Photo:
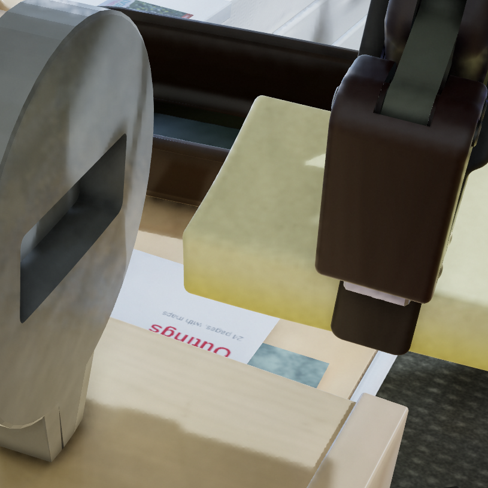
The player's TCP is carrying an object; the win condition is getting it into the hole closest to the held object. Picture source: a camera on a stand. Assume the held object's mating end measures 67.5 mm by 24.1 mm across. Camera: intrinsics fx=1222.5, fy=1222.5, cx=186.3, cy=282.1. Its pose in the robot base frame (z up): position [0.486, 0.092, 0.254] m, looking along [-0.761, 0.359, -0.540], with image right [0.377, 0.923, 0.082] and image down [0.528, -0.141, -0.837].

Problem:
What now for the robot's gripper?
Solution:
Twist the object 13.0° clockwise, as seen from its rear end. Shift the object 19.8 mm down in the image and 16.9 mm toward the camera. Then push it straight in.

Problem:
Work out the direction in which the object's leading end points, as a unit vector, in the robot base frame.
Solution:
[-0.67, -0.74, -0.02]

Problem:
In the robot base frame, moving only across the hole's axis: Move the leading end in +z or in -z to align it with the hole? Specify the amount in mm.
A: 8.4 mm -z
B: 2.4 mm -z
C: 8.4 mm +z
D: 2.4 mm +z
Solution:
A

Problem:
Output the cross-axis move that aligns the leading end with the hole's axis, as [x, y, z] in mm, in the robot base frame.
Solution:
[18.2, -16.6, -8.4]
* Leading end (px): (219, 188)
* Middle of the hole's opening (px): (76, 223)
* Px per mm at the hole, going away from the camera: 1.2
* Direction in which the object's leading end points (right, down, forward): [-0.94, -0.24, 0.26]
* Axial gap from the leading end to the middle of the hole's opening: 33.8 mm
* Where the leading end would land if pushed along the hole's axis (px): (112, 162)
